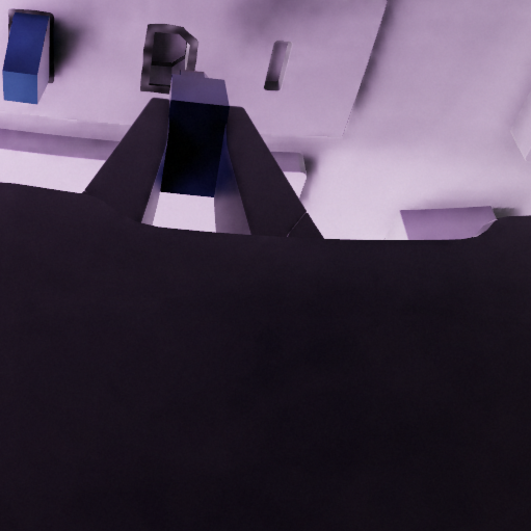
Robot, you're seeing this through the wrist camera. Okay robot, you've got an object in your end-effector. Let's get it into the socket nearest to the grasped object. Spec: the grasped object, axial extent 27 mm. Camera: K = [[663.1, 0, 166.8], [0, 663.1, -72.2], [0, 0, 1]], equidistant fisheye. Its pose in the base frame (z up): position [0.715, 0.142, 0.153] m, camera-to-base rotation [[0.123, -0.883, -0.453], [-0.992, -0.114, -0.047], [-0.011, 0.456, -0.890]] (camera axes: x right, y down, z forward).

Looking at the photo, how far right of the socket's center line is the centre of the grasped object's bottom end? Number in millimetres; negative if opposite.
5.5
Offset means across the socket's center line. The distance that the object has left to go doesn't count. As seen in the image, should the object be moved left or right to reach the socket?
Left
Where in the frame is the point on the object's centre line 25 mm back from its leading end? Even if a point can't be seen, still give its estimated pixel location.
(193, 146)
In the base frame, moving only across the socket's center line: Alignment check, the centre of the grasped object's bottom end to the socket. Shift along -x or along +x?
-x
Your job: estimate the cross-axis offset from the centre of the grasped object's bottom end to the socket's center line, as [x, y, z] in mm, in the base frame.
[-2.5, 5.2, 0.0]
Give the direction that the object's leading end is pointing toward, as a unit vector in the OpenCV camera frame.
[0.02, -0.11, 0.99]
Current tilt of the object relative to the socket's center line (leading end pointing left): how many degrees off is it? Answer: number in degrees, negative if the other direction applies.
0
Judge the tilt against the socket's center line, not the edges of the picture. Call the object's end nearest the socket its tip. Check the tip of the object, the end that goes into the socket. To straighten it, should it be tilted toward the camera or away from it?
Toward the camera
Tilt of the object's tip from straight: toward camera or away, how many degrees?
Away, 21°
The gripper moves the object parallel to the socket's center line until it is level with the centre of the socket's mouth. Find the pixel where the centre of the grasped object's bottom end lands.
(190, 55)
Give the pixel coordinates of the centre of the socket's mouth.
(169, 60)
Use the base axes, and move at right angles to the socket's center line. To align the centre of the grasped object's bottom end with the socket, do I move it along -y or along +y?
+y
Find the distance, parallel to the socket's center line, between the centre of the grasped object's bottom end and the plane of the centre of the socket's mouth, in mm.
18.7 mm
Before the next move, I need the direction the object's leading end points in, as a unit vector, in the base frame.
[-0.35, -0.06, -0.93]
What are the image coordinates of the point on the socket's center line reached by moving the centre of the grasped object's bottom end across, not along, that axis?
(169, 108)
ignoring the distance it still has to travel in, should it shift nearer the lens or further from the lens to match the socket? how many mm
further from the lens, 1.7 mm
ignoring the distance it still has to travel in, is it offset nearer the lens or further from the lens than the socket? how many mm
nearer the lens, 1.7 mm
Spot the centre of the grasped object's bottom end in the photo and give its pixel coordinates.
(191, 103)
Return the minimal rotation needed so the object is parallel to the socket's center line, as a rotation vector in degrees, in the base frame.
[3, -21, 0]
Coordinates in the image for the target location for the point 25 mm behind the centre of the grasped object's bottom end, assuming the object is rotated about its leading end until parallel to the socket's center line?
(194, 181)
